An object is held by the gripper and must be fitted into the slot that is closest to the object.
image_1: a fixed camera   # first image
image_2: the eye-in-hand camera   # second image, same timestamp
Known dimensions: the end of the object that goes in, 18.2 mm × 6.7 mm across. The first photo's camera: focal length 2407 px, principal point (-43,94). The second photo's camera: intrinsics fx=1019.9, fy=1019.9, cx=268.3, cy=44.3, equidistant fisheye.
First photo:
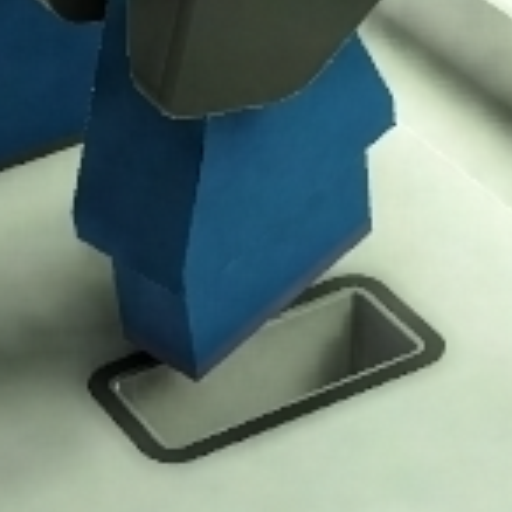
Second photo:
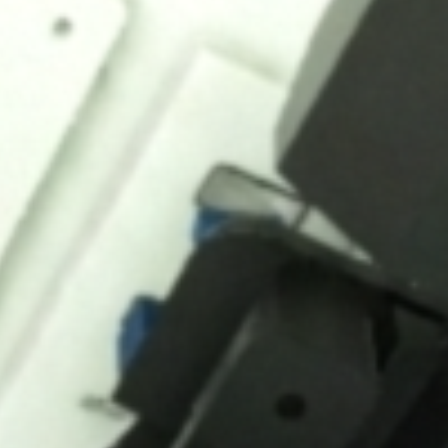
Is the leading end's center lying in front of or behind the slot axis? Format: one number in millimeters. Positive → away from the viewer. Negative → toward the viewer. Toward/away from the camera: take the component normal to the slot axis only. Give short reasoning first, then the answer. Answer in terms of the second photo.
The second photo: leading end at (236,225), slot at (253,203)
The first photo: leading end at (249,284), slot at (267,364)
Let g be the gap along the axis, d the offset away from the second photo's camera, and s the offset to the right in the second photo
s ≈ -4.4 mm
In the second photo it looks 3.7 mm out along the axis: 0.53 g + 0.85 d + 0.02 s = 3.7
In the first photo it looks 5.4 mm out along the axis: 0.77 g + 0.19 d - 0.6 s = 5.4
Solving: g = 2.9 mm, d = 2.6 mm
=> 2.6

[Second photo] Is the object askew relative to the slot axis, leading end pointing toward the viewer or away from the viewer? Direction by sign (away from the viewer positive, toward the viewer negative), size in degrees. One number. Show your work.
If it were straight, the object would be seen about 33° from end-on
It's seen about 36° from end-on
Its tail end leans 36 - 33 = 3° away from the viewer, so its leading end points toward the viewer
=> -3

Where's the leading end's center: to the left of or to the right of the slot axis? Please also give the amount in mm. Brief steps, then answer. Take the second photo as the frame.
Leading end at (236,225), slot at (253,203)
Gap along the axis ≈ 3.0 mm
Pushed straight in, it lands at (234,218)
Its miss has a component of 21.2 px to the left
Scale that way ≈ 4.87 px/mm
Offset = 21.2 / 4.87 = 4.4 mm
=> Left, 4.4 mm

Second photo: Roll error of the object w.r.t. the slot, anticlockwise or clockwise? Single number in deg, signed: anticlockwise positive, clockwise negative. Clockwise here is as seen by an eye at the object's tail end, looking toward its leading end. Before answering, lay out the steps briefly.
Across its leading end, its midline runs from (193,223) to (278,228)
Matched to the slot, that would run from (198,212) to (273,238)
So it's rolled about 16° anticlockwise
=> 16

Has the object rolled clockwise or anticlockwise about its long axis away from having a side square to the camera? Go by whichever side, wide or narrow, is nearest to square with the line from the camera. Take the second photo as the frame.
Clockwise
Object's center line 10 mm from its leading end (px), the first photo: (237,174)
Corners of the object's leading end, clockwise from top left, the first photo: (123,338), (298,192), (373,231), (197,382)
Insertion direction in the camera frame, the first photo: [0.07, 0.84, 0.54]
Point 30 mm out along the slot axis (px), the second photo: (274,288)
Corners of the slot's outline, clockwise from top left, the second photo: (220,170), (303,206), (284,234), (202,200)
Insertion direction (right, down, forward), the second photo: [-0.14, -0.38, 0.92]
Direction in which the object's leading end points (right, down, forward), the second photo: [-0.27, -0.38, 0.88]
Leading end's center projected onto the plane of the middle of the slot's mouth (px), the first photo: (250,318)

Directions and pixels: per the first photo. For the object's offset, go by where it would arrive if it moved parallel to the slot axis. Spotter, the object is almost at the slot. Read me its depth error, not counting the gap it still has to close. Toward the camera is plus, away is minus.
-4.9 mm

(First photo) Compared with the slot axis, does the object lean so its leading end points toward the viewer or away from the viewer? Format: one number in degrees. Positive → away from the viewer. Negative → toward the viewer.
7
